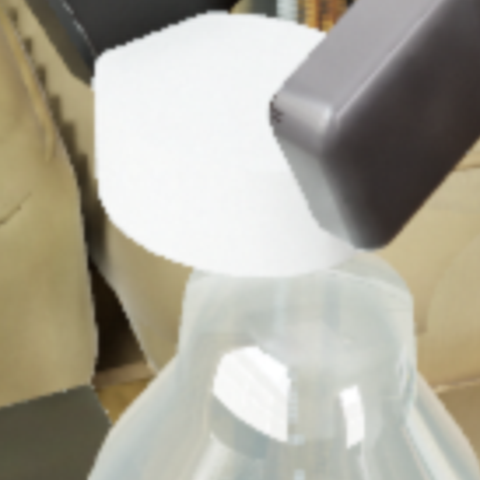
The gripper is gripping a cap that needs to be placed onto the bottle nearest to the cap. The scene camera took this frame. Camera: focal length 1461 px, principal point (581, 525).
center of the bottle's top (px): (301, 300)
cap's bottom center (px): (246, 190)
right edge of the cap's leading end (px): (388, 204)
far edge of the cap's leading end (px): (250, 115)
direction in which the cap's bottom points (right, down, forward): [-0.20, 0.69, 0.69]
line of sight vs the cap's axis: 56 deg
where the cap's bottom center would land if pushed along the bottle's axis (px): (245, 287)
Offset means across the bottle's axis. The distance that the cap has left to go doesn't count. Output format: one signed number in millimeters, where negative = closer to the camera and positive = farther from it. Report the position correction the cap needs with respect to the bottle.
-1.6
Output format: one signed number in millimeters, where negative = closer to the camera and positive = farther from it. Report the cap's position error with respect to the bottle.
1.6
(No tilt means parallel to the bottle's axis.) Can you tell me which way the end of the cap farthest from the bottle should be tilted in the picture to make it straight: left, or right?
Left
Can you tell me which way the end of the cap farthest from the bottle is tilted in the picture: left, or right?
Right
